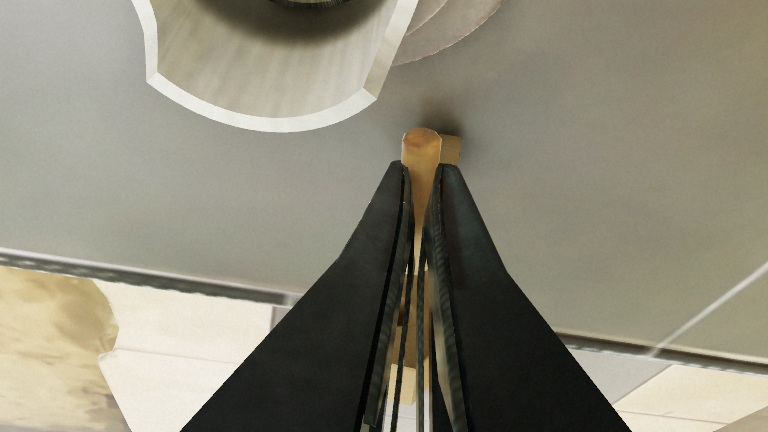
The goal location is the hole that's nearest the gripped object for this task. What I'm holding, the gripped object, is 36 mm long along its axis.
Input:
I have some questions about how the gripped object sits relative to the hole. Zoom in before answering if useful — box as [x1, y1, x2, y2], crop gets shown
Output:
[270, 190, 500, 420]
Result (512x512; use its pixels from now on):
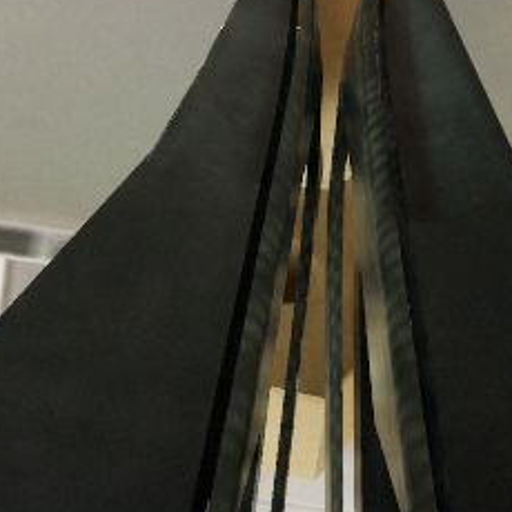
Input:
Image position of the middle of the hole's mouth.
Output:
[277, 268]
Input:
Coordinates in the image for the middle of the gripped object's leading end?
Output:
[318, 167]
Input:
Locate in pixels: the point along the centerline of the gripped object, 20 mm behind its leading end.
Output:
[328, 26]
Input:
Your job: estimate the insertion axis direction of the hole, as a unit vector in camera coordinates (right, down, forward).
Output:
[-0.02, 0.66, 0.75]
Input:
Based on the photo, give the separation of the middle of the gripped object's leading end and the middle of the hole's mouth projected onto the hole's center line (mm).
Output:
16 mm
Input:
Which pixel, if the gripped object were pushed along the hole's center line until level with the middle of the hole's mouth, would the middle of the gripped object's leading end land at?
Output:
[309, 251]
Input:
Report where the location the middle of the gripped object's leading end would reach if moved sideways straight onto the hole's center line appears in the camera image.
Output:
[282, 186]
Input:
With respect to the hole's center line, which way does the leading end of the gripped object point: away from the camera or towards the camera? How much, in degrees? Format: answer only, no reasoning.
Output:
towards, 5 deg
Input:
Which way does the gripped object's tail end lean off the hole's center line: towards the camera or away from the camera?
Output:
away
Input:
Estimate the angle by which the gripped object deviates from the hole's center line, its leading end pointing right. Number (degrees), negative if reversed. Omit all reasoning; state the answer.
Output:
1
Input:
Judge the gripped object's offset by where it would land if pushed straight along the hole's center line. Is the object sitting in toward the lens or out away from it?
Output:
out
